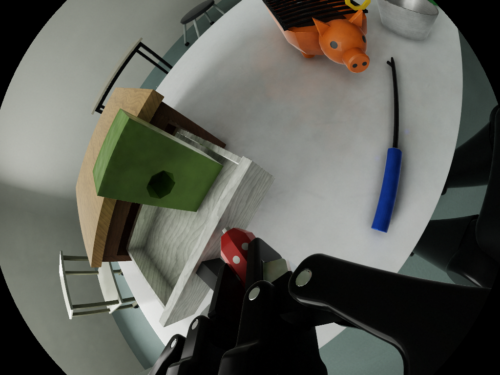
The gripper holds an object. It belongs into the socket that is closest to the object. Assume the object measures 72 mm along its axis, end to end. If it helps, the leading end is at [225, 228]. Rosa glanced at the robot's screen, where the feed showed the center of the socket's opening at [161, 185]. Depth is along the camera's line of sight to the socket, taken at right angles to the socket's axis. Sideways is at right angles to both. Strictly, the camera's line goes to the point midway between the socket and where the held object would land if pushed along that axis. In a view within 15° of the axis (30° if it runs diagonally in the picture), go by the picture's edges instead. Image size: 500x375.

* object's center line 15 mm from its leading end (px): [239, 247]
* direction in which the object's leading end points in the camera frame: [-0.58, -0.68, 0.45]
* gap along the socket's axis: 55.5 mm
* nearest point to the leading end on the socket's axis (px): [204, 234]
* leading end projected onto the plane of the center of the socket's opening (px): [180, 184]
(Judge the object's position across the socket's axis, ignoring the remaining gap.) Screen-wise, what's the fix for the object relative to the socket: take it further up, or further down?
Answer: Take it further down on the screen.
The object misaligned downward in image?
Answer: No
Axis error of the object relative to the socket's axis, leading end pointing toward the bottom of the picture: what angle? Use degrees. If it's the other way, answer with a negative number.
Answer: -12
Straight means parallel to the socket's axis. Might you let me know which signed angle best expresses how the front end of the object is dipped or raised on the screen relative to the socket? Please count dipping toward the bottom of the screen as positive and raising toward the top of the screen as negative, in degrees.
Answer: -12°
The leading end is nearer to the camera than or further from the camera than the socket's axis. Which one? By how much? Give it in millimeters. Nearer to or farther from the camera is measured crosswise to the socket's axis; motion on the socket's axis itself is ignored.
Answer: 13.7 mm further
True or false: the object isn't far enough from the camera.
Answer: False
